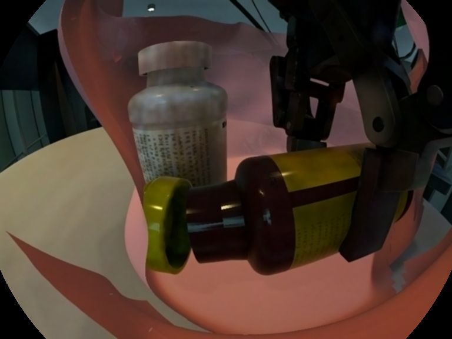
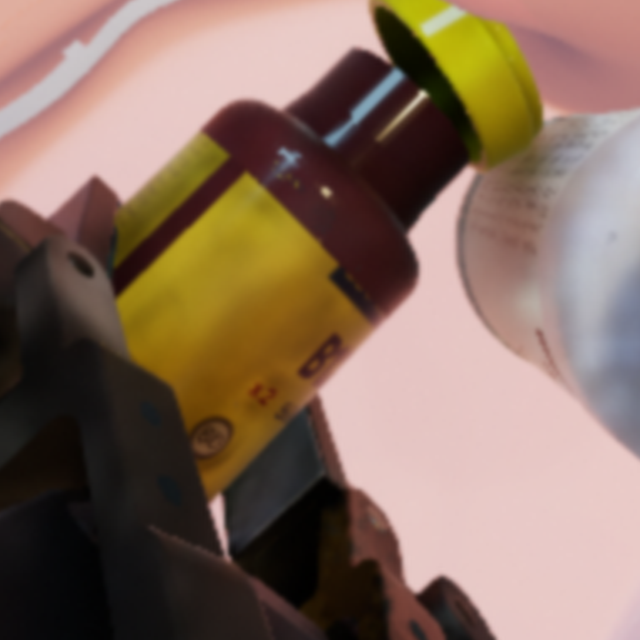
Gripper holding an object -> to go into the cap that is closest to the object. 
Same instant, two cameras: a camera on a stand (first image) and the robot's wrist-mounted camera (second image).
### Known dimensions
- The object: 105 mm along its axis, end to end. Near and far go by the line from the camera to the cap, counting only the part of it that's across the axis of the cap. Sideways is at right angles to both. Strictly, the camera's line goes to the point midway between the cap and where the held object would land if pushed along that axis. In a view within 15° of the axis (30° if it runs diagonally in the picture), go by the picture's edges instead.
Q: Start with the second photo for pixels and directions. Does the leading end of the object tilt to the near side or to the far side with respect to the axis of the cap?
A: far side

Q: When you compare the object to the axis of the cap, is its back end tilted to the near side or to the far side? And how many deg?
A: 6° to the near side
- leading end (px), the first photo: x=196, y=225
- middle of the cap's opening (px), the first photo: x=183, y=227
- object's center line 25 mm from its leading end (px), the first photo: x=257, y=216
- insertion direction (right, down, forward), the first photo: [-0.99, -0.04, 0.10]
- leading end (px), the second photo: x=407, y=108
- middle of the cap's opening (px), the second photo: x=425, y=85
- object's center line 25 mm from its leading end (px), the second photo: x=314, y=201
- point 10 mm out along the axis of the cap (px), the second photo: x=381, y=114
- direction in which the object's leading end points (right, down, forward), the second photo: [0.71, -0.70, 0.13]
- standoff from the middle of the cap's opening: 5 mm
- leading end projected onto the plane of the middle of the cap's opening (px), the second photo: x=430, y=93
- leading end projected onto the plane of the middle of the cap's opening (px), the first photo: x=184, y=224

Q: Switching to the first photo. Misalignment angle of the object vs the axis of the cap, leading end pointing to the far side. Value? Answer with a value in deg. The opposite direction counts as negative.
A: -3

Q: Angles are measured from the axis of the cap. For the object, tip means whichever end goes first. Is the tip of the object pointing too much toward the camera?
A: Yes

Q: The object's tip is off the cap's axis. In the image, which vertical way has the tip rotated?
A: Down
